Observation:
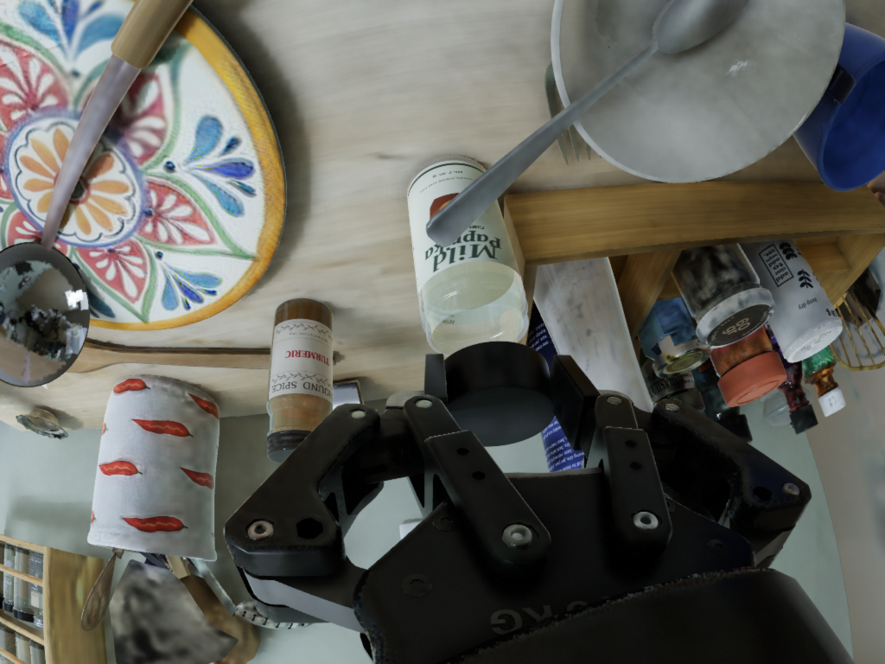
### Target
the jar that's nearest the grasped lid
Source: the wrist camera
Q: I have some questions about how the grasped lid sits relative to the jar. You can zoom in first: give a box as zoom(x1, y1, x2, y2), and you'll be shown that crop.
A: zoom(380, 250, 610, 480)
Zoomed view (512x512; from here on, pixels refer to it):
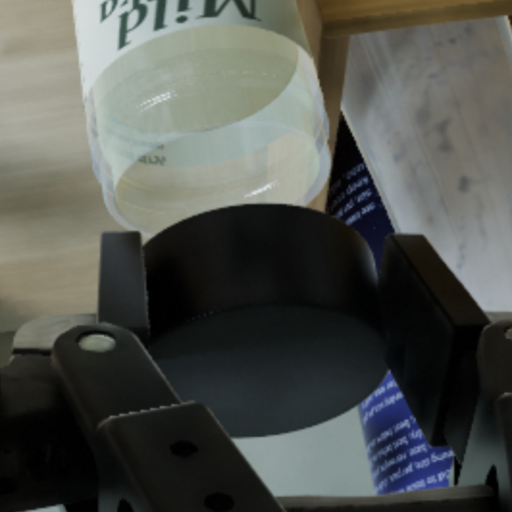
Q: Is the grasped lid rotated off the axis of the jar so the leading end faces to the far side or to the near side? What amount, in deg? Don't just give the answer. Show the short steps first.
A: If it were straight, the grasped lid would be seen about 66° from end-on
It's seen about 55° from end-on
Its rear end leans 66 - 55 = 11° to the near side, so its leading end points to the far side
Answer: Far side, 11 deg
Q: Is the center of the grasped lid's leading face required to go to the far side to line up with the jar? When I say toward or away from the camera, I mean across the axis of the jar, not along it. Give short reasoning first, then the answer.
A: Leading end at [248, 285], jar at [219, 187]
Gap along the axis ≈ 15.7 mm
Pushed straight on, it lands at [235, 215]
Its miss has a component of 29.7 px to the far side
Scale that way ≈ 2.51 px/mm
Offset = 29.7 / 2.51 = 11.8 mm
Answer: No
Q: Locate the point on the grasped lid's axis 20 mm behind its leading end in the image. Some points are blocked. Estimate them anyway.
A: [259, 375]
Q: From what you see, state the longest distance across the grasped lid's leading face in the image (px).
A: 254 px
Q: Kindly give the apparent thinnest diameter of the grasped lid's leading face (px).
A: 148 px
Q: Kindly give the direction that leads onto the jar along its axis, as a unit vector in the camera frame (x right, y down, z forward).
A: [-0.12, -0.85, 0.52]
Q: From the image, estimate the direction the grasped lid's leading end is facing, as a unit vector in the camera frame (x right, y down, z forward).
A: [-0.02, -0.74, 0.67]
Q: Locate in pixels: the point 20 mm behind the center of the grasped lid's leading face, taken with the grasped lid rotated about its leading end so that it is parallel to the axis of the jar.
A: [267, 382]
